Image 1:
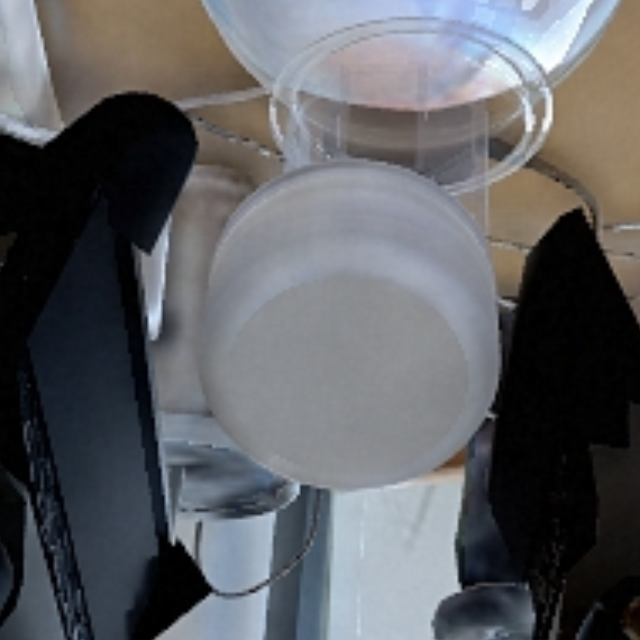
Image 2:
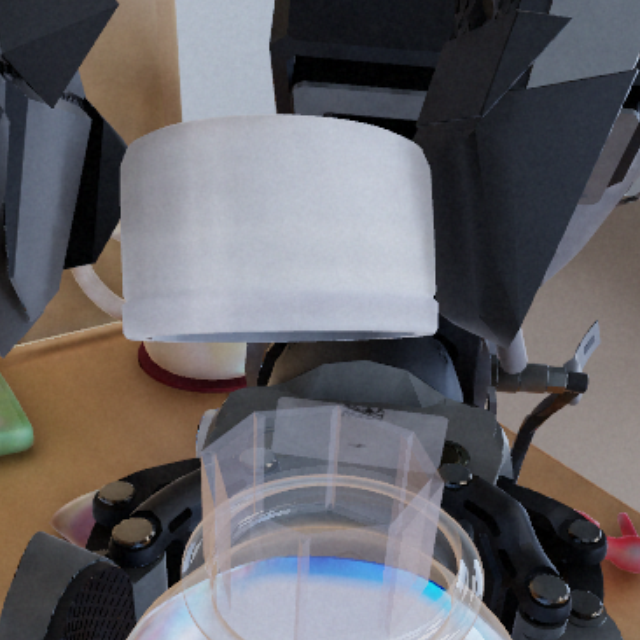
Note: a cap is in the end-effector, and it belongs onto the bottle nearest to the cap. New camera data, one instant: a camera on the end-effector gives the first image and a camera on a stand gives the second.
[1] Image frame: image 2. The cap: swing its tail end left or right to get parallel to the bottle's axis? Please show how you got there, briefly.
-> Leading end at (284, 337)
10 mm back along its center line: (280, 232)
If it were straight, that would be at (287, 238)
The difference has a component of 8.4 px left
At about 10.8 px/mm, that's 8.4 / 10.8 = 0.8 mm
Its tail end leans asin(0.8 / 10) = 5° that way, so its leading end points right
=> right

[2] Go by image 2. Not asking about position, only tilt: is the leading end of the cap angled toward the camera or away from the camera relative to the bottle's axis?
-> toward

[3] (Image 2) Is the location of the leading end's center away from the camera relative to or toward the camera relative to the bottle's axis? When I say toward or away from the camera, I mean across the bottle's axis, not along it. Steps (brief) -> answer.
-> Image 2: leading end at (284, 337), bottle at (321, 467)
Image 1: leading end at (352, 286), bottle at (385, 223)
Let g be the gap along the axis, d the offset away from image 2's camera, and s the offset to the right in image 2
s ≈ -4.3 mm
In image 2 it looks 12.4 mm out along the axis: 0.82 g + 0.57 d + 0.02 s = 12.4
In image 1 it looks 6.7 mm out along the axis: 0.84 g - 0.53 d + 0.1 s = 6.7
Solving: g = 11.7 mm, d = 5.1 mm
=> away
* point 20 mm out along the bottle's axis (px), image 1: (380, 382)
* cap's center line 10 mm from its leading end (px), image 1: (349, 337)
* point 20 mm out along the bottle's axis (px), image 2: (333, 280)
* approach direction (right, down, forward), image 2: [-0.10, 0.82, 0.56]
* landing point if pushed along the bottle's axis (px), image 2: (280, 437)
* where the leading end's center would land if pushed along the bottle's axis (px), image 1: (356, 194)
